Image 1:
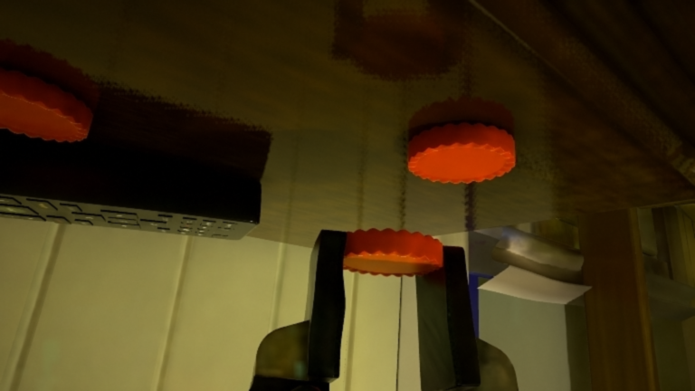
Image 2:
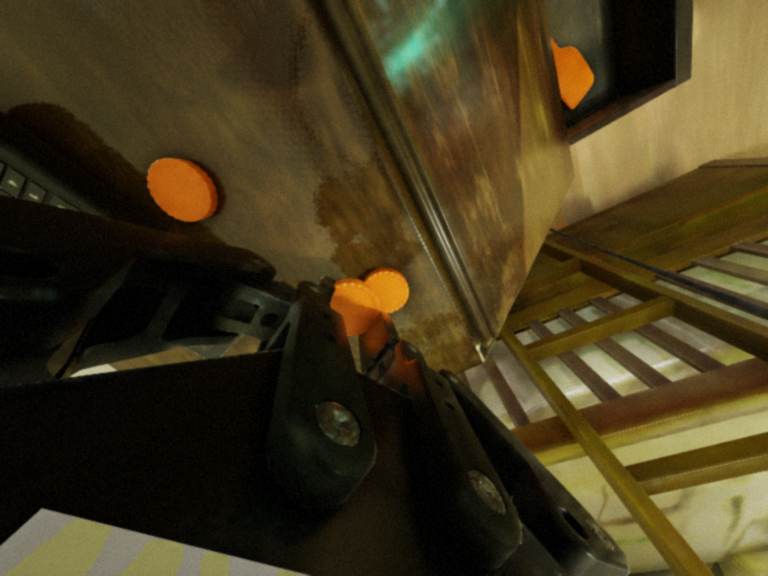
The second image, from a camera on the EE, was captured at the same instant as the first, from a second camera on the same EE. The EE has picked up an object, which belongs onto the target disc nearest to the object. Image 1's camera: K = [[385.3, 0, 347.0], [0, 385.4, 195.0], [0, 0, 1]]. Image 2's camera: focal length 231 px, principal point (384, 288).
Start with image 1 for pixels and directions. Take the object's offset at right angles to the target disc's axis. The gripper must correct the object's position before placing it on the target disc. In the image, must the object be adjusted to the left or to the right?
To the right
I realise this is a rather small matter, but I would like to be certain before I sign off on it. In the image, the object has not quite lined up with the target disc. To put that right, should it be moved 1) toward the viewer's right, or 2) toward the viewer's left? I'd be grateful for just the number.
1
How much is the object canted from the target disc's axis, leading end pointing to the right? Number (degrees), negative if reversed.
-1
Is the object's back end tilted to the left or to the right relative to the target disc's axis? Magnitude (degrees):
1° right
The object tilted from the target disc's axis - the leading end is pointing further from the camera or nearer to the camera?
Further
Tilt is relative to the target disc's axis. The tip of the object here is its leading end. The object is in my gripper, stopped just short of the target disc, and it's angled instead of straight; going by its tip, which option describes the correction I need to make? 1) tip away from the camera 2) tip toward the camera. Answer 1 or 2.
2
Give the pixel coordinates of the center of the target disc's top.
(459, 166)
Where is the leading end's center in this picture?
(387, 243)
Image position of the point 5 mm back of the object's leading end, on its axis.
(387, 260)
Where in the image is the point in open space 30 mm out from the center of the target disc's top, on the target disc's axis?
(460, 264)
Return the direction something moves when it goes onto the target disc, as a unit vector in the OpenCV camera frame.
[0.08, -0.95, 0.29]
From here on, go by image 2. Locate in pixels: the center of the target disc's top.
(385, 293)
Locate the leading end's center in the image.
(350, 305)
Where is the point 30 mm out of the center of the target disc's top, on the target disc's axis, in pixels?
(386, 318)
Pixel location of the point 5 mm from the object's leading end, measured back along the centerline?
(350, 309)
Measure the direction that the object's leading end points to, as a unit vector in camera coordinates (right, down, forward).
[-0.06, -0.37, 0.93]
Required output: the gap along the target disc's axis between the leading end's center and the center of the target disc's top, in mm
25.0
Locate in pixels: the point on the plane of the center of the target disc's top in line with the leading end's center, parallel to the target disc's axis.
(354, 285)
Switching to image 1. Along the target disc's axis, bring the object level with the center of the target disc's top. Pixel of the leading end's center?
(391, 165)
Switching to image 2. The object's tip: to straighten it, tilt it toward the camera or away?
Toward, by 4°.
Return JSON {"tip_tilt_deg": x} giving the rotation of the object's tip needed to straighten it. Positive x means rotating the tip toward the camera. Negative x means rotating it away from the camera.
{"tip_tilt_deg": 4}
